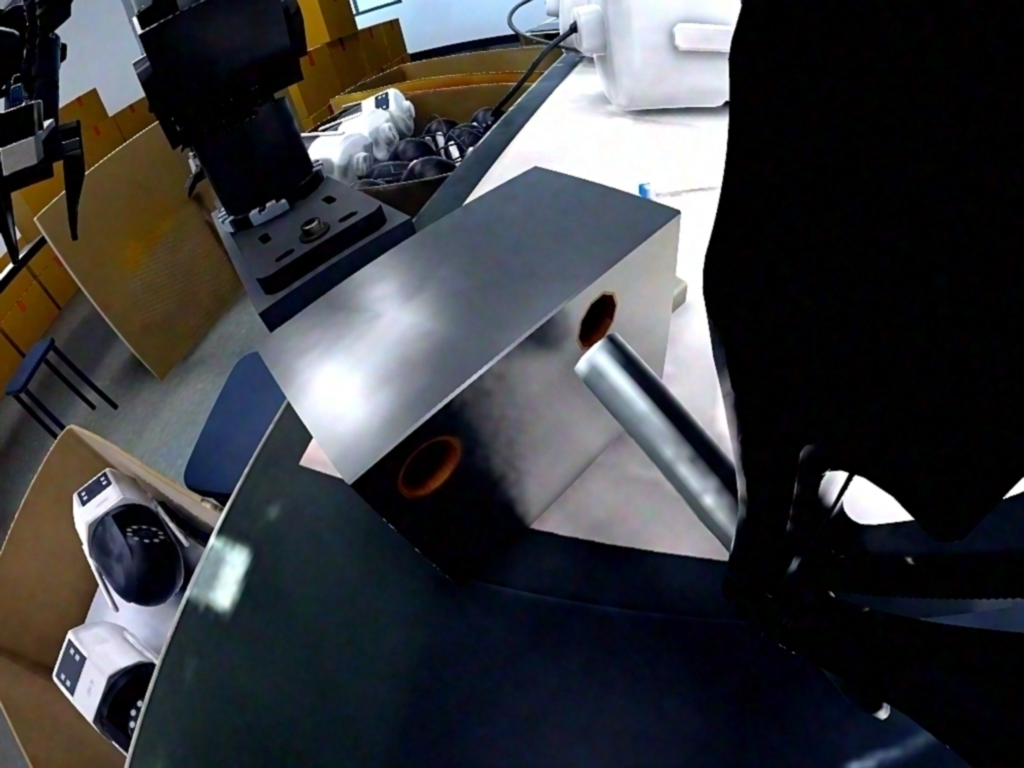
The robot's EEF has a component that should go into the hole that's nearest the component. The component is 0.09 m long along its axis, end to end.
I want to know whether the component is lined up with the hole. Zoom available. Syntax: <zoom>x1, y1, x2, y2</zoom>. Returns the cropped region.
<zoom>450, 180, 860, 590</zoom>
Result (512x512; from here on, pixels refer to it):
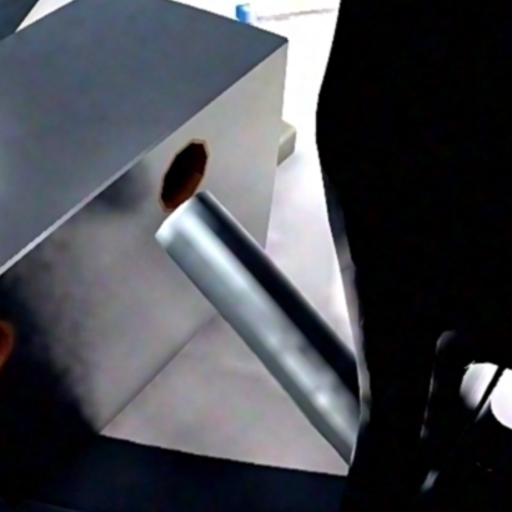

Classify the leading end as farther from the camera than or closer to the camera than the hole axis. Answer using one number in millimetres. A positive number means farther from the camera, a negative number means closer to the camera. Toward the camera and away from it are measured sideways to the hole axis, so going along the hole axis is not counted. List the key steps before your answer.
Leading end at [181, 215], hole at [184, 176]
Gap along the axis ≈ 5.3 mm
Pushed straight in, it lands at [151, 198]
Its miss has a component of 18.5 px closer to the camera
Scale that way ≈ 3.4 px/mm
Offset = 18.5 / 3.4 = 5.4 mm
Final answer: -5.4

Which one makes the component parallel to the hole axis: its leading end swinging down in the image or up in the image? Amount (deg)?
17° down

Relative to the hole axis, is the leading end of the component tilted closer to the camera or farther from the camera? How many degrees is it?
11° closer
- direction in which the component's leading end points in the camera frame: [-0.61, -0.73, 0.30]
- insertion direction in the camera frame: [-0.69, -0.49, 0.54]
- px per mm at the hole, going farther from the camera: 3.2
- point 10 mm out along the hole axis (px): [241, 207]
